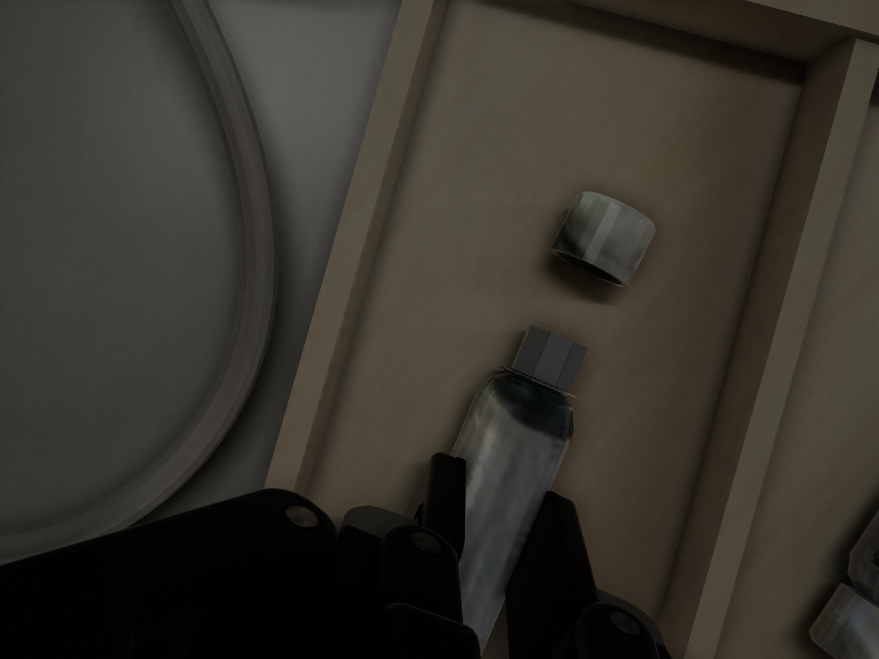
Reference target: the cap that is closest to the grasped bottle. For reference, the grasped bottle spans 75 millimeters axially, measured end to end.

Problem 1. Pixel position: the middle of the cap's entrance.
x=588, y=268
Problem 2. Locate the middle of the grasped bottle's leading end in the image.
x=557, y=336
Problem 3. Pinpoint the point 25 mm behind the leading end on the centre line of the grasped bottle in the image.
x=511, y=447
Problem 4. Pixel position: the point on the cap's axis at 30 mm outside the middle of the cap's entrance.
x=522, y=399
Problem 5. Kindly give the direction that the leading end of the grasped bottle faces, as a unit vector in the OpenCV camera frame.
[0.38, -0.92, -0.01]
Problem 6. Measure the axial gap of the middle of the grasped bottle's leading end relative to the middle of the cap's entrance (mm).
15.2 mm
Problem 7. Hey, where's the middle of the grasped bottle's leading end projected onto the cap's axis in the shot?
x=555, y=334
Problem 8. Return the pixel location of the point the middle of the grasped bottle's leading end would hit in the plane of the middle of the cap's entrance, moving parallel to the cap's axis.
x=590, y=270
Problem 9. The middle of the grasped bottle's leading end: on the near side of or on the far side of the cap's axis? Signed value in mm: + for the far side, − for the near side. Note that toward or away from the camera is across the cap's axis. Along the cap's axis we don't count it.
2.2
